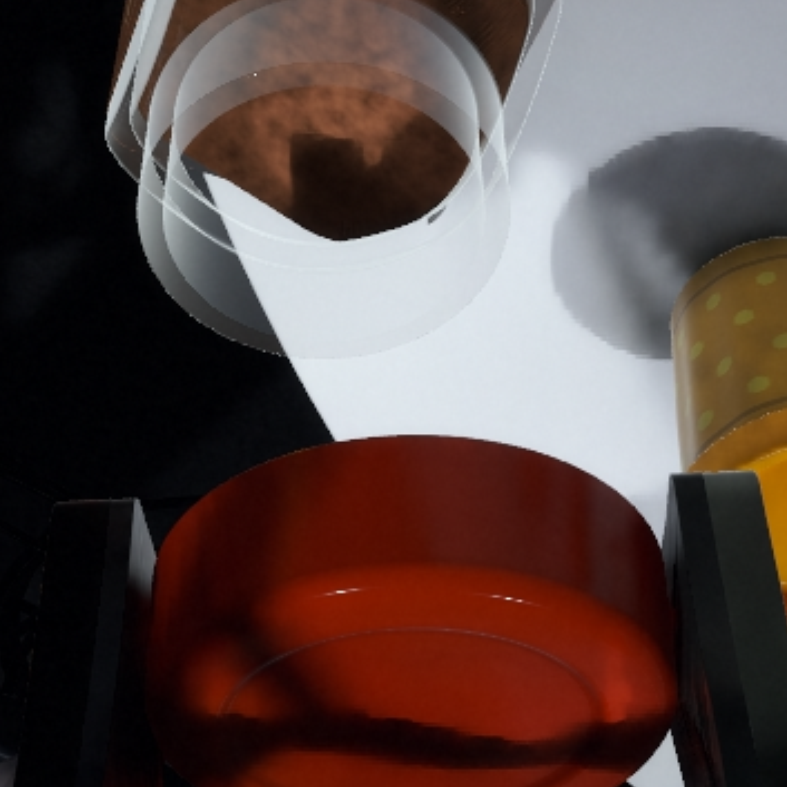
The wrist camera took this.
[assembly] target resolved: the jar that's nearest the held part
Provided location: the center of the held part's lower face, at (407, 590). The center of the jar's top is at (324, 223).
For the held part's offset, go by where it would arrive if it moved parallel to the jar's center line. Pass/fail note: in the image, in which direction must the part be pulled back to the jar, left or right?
Left

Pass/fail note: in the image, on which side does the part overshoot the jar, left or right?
Right

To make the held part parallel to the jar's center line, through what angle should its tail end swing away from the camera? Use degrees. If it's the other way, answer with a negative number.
-6.5

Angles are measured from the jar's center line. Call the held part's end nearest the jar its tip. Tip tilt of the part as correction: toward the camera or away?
As correction, the tip should be tilted 6.5° away from the camera.

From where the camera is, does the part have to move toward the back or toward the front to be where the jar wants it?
front

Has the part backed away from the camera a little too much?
Yes

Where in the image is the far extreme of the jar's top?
(328, 362)

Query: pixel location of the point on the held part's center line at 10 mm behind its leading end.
(410, 690)

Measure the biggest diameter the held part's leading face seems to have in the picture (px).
512

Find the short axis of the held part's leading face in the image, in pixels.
283

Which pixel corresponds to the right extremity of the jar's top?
(513, 220)

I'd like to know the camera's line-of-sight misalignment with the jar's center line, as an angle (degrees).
38.1

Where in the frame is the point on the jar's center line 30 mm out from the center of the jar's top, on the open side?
(321, 431)

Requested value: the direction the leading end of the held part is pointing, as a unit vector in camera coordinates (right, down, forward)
[0.00, -0.79, 0.62]

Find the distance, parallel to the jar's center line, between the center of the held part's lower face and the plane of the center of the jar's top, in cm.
4.3 cm

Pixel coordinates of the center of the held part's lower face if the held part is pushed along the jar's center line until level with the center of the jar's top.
(396, 271)

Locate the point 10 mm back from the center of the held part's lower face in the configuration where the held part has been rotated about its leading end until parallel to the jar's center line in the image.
(410, 683)

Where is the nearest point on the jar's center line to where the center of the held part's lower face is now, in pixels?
(319, 541)
